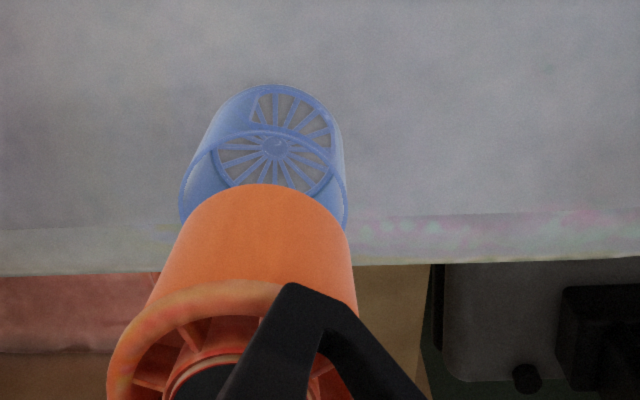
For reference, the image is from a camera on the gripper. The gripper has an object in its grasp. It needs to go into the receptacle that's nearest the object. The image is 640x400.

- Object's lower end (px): (263, 260)
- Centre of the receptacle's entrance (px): (263, 210)
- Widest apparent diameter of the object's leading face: 174 px
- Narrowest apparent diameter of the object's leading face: 145 px
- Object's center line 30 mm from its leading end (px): (253, 327)
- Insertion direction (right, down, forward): [0.01, -0.46, 0.89]
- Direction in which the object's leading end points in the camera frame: [0.00, -0.47, 0.88]
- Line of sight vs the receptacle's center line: 29°
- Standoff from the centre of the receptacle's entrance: 32.4 mm
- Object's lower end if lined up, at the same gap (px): (252, 263)
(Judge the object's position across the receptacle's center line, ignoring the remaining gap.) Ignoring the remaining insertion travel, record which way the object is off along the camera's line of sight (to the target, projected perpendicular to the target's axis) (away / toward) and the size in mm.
Toward, 1.6 mm
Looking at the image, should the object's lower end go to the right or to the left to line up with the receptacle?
Left
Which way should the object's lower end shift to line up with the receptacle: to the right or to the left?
Left
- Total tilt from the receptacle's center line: 1°
